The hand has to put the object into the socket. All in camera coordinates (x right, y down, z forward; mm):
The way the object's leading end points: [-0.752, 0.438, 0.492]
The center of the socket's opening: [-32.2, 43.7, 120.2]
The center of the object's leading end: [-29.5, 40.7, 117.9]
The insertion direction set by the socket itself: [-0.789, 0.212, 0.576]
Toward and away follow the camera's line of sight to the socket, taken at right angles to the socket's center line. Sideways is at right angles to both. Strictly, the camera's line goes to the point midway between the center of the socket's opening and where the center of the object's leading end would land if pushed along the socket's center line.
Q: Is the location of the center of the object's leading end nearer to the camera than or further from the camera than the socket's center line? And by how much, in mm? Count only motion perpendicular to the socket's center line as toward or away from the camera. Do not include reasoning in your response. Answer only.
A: nearer, 1 mm
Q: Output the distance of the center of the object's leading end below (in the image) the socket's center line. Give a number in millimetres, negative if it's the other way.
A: -2
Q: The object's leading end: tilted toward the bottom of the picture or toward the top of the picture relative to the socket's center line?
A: down
